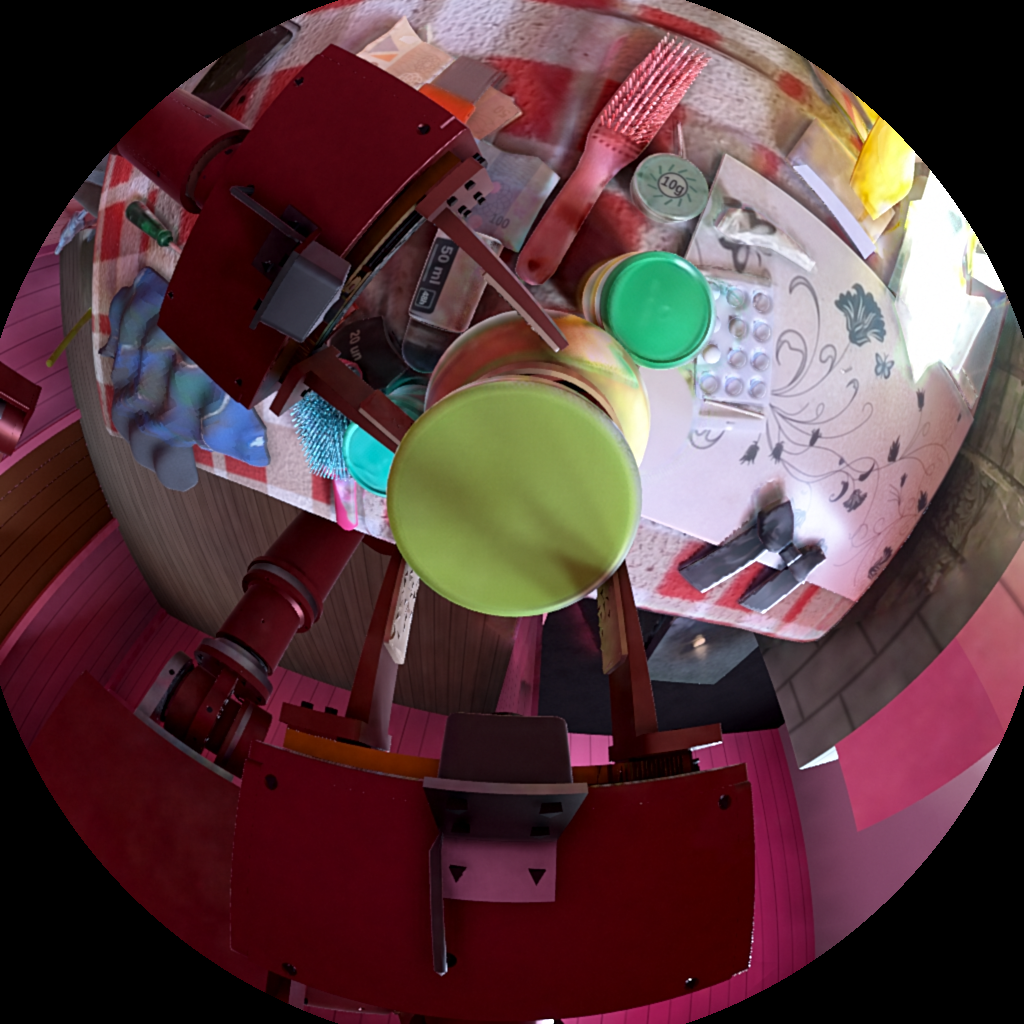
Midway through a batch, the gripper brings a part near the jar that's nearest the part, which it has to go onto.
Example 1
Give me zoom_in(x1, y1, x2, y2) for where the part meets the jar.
zoom_in(280, 240, 700, 660)
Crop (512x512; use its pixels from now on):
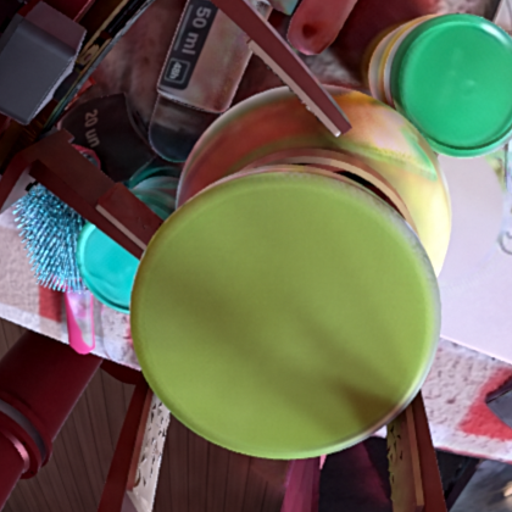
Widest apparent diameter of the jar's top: 230 px
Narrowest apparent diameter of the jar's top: 207 px
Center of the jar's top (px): (307, 271)
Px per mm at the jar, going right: 3.0
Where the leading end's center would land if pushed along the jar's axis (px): (292, 274)
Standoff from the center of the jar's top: 25.0 mm
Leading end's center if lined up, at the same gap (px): (302, 310)
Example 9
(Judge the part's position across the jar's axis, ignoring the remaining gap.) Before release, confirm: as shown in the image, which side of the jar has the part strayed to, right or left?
Left
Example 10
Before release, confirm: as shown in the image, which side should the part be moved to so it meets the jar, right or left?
Right
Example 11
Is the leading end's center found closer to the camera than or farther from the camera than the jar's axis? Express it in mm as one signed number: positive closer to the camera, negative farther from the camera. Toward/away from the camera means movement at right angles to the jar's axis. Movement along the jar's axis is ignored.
-1.6
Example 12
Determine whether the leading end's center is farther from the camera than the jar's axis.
Yes
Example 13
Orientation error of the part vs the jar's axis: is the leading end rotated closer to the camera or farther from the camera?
Farther
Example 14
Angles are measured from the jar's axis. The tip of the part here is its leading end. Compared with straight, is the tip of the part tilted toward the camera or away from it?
The tip is tilted 10° away from the camera.
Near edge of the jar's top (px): (324, 157)
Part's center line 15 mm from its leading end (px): (285, 334)
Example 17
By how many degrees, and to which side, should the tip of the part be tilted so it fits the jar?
4° to the right
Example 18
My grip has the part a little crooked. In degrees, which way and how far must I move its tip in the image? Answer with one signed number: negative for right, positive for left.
-4°
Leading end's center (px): (285, 312)
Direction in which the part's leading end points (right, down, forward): [0.01, -0.41, 0.91]
